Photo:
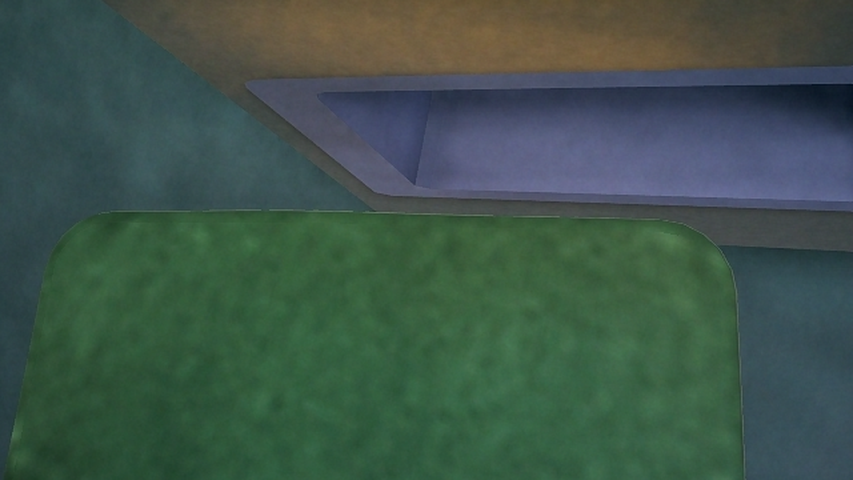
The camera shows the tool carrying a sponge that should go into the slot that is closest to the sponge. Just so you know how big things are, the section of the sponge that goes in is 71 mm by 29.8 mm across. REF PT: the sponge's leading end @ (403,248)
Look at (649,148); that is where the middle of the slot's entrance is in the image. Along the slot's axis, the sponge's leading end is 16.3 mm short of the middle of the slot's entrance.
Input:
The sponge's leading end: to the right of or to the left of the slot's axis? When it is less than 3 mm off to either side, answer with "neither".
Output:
left
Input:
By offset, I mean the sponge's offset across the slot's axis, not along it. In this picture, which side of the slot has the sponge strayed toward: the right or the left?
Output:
It has strayed toward the left.
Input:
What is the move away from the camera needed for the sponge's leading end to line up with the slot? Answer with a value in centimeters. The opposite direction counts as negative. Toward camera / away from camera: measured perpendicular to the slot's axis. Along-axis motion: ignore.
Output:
-0.01
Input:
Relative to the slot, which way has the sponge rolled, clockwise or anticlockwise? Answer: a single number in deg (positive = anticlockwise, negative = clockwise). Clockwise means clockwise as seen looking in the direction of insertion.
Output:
-14
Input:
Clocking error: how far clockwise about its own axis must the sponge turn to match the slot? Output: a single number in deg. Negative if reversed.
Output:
-14
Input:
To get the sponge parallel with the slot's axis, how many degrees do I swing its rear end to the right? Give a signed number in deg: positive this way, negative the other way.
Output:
-6
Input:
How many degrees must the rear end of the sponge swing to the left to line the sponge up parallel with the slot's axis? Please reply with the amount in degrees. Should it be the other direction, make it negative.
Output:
6
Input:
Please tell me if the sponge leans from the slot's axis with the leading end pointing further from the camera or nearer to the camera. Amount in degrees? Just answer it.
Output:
further, 1 degree
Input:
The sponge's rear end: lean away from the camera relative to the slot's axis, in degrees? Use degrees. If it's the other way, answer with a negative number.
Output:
-1
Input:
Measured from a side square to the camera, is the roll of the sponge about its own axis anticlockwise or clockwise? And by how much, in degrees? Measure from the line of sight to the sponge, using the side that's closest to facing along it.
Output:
anticlockwise, 12 degrees
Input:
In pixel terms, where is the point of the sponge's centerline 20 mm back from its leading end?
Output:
(387,425)
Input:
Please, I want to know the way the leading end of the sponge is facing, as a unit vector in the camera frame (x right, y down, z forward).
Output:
[0.08, -0.96, 0.28]
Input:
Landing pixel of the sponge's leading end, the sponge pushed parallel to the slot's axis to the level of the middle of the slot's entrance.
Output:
(427,116)
